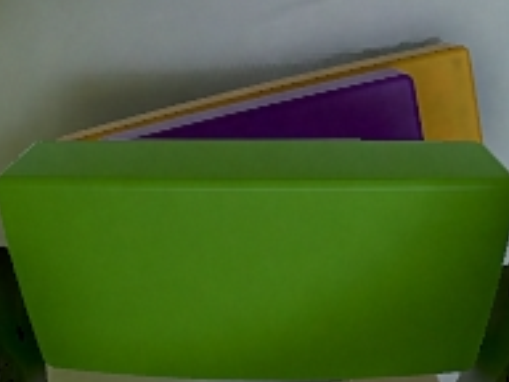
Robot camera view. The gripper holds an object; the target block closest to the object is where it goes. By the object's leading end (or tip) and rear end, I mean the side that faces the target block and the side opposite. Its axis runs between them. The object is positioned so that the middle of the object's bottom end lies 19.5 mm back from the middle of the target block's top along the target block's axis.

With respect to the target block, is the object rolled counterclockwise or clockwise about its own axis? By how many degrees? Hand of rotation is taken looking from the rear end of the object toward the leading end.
Clockwise, 13°

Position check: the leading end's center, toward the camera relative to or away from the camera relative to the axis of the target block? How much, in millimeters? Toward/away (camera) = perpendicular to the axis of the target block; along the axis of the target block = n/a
Toward, 0.5 mm

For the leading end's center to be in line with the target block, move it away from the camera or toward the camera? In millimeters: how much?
Away, 0.5 mm

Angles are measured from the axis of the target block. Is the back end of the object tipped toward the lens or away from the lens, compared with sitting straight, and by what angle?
Away from the lens, 8°

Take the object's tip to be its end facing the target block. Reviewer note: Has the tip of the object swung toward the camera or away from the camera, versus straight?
The tip has swung 8° toward the camera.
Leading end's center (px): (256, 239)
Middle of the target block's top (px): (259, 195)
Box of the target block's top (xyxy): [73, 70, 440, 300]
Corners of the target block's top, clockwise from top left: (73, 152), (415, 70), (440, 232), (126, 300)
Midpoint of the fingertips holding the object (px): (257, 255)
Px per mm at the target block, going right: 5.9
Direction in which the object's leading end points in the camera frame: [-0.01, -0.39, 0.92]
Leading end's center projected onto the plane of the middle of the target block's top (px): (260, 192)
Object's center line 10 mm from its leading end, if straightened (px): (254, 274)
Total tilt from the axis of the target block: 8°
